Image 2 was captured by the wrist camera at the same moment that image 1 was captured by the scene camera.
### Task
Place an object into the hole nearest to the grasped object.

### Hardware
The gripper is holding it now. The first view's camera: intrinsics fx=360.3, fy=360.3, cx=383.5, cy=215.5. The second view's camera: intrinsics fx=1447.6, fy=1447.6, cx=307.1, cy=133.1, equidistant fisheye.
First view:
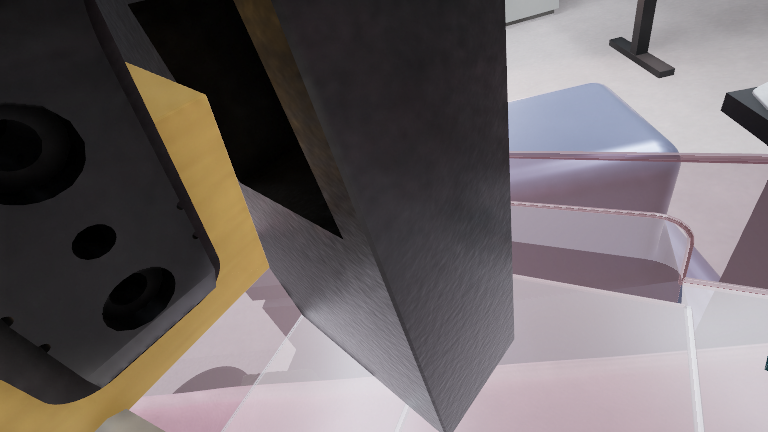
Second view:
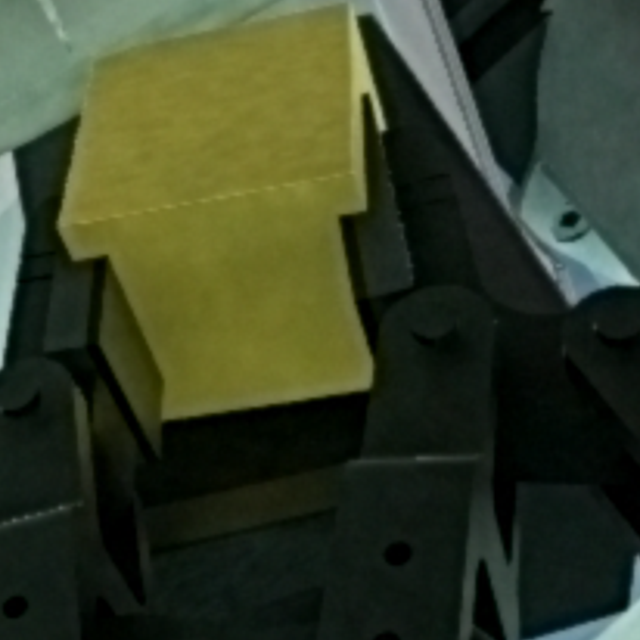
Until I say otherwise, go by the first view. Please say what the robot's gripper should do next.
Tilt the object's back end 12° to the far side, pivoting on its leading end. Twist it 17° counterclockwise, as seen from its back end. Shift the object 7.4 mm to the near side. Then push it straight in.

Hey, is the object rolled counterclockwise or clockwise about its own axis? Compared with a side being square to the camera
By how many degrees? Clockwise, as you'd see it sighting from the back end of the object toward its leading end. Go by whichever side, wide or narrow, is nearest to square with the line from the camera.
36° clockwise

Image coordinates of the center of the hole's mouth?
x=235, y=122

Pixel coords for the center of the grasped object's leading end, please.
x=169, y=161

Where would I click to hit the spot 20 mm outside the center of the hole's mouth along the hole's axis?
x=114, y=192

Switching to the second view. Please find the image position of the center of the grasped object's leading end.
x=284, y=307

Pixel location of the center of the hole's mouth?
x=245, y=388

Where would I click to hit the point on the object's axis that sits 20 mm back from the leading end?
x=245, y=199

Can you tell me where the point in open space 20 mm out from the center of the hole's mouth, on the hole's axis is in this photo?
x=232, y=275

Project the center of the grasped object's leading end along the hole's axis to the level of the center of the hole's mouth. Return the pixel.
x=290, y=366

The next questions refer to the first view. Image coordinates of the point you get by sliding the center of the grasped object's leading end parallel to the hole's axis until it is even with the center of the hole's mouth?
x=224, y=128

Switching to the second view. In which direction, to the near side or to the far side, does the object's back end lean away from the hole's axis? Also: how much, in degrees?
4° to the near side

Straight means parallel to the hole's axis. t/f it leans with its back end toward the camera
true
